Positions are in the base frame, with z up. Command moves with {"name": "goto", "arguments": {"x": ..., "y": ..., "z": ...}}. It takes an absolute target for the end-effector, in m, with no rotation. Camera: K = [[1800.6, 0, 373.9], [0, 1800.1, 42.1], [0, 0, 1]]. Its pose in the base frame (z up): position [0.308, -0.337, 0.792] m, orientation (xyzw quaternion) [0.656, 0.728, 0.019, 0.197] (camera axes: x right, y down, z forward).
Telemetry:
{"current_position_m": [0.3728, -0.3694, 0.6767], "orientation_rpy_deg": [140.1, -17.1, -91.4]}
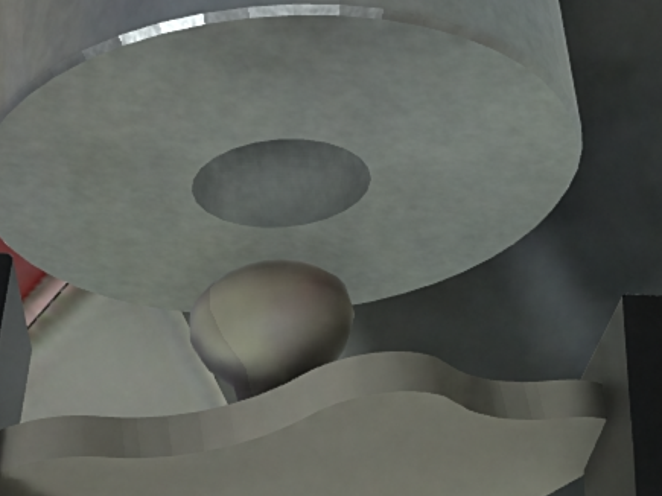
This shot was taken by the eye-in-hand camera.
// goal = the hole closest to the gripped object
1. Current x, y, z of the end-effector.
[0.3728, -0.3694, 0.6767]
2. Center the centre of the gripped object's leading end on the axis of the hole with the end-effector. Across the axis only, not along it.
{"name": "goto", "arguments": {"x": 0.3789, "y": -0.3687, "z": 0.6713}}
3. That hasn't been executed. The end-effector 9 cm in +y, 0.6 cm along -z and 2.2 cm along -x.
{"name": "goto", "arguments": {"x": 0.3508, "y": -0.2794, "z": 0.6707}}
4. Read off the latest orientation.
[140.1, -17.1, -91.4]
